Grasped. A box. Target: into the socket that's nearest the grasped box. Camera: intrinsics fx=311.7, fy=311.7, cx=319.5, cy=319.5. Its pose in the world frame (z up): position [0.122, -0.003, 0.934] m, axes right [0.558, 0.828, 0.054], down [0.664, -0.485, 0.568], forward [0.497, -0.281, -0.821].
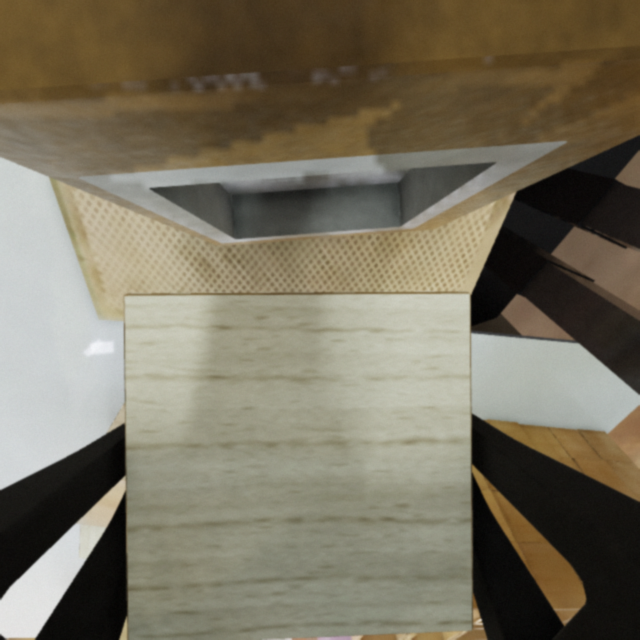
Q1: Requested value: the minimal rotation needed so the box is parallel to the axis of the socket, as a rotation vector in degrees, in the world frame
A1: [2, 6, 4]
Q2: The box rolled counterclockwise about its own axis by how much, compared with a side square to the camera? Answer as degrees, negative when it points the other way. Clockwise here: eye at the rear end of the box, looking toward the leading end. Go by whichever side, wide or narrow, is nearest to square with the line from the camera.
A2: 1
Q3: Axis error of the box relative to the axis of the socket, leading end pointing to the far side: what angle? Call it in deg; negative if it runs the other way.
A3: 6
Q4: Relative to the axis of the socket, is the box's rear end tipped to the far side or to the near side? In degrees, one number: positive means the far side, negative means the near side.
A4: -6
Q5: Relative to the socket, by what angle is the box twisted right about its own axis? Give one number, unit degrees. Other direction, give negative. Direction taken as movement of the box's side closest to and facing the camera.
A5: 1
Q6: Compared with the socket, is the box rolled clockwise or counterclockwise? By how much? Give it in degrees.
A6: 1° clockwise
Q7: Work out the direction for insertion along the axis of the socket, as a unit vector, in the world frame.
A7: [-0.76, 0.45, -0.47]
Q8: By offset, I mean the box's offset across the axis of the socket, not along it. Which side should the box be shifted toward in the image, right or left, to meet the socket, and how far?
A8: Right, 8.9 mm
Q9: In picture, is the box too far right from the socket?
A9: No
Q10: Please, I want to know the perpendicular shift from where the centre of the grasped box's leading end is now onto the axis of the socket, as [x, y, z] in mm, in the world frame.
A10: [6.9, 6.2, -5.1]
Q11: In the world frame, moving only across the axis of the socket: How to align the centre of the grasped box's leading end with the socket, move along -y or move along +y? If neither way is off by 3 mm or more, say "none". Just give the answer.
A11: +y
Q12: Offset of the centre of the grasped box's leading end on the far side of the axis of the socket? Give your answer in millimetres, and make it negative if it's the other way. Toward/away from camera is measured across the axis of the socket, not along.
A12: -5.8
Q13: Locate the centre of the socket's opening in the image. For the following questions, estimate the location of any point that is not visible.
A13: x=320, y=214
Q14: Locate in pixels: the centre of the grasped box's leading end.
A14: x=303, y=301
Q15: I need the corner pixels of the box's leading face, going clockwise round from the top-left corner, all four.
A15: x=121, y=293, x=472, y=291, x=386, y=305, x=221, y=306
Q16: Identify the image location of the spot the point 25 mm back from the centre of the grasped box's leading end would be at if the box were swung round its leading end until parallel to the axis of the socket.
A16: x=309, y=366
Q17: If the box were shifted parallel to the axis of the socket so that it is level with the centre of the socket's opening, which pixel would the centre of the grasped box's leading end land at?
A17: x=296, y=212
